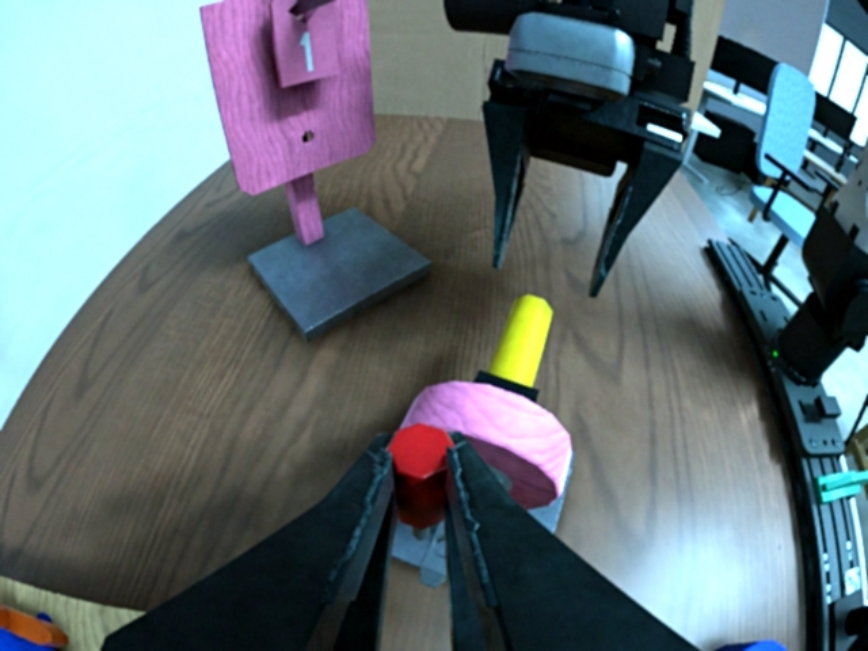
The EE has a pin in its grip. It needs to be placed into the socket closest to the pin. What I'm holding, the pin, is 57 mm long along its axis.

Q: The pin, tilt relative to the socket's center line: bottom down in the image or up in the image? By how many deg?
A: down, 11 deg

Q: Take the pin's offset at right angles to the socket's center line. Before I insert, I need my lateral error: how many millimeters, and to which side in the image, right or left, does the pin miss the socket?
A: 8.7 mm, left

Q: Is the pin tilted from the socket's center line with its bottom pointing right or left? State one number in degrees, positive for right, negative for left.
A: -1

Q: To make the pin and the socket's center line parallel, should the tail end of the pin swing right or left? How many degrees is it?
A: left, 1 deg

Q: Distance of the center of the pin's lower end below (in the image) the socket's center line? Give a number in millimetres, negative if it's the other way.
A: -1.6

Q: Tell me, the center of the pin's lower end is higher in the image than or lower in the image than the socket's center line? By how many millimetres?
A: higher, 1.6 mm

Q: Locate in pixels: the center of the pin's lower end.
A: (420, 538)

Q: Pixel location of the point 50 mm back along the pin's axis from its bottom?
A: (421, 464)

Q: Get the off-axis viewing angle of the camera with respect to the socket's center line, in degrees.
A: 9 deg

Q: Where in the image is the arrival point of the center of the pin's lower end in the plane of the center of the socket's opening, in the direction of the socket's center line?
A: (420, 541)
